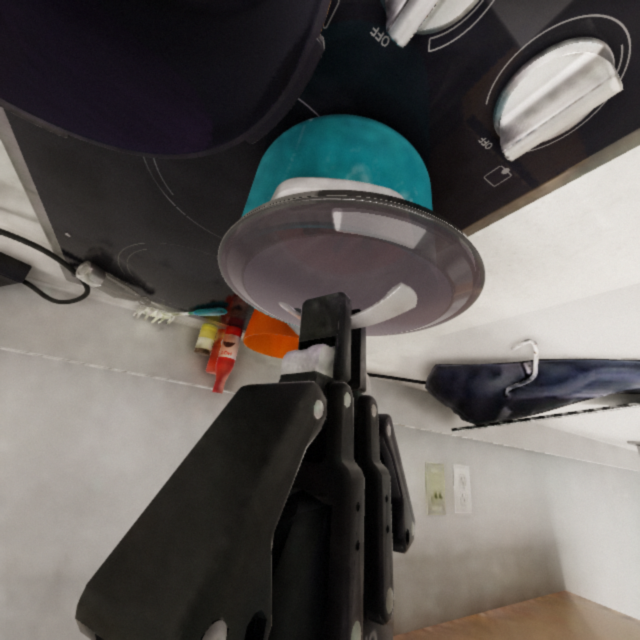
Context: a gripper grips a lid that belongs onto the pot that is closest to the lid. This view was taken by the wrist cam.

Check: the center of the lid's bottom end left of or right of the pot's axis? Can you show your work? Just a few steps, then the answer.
Leading end at (345, 284), pot at (326, 289)
Gap along the axis ≈ 6.4 mm
Pushed straight on, it lands at (346, 272)
Its miss has a component of 17.6 px right
Scale that way ≈ 1.99 px/mm
Offset = 17.6 / 1.99 = 8.8 mm
Answer: Right
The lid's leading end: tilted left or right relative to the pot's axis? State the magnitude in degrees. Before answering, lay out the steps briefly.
Leading end at (345, 284)
10 mm back along its center line: (342, 303)
If it were straight, that would be at (343, 303)
The difference has a component of 0.2 px left
At about 2.22 px/mm, that's 0.2 / 2.22 = 0.1 mm
Its tail end leans asin(0.1 / 10) = 1° that way, so its leading end points right
Answer: Right, 1 degree
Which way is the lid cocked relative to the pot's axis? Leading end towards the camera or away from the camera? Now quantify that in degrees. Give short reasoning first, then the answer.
If it were straight, the lid would be seen about 59° from end-on
It's seen about 60° from end-on
Its tail end leans 60 - 59 = 1° away from the camera, so its leading end points towards the camera
Answer: Towards, 1 degree
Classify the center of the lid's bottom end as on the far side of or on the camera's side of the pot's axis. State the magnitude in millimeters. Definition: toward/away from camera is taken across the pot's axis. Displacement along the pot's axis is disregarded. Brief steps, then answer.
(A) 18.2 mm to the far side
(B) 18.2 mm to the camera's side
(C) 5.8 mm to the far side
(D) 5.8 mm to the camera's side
Leading end at (345, 284), pot at (326, 289)
Gap along the axis ≈ 6.4 mm
Pushed straight on, it lands at (346, 272)
Its miss has a component of 18.7 px towards the camera
Scale that way ≈ 1.03 px/mm
Offset = 18.7 / 1.03 = 18.2 mm
Answer: B
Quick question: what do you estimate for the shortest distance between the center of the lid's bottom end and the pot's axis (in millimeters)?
20.2 mm
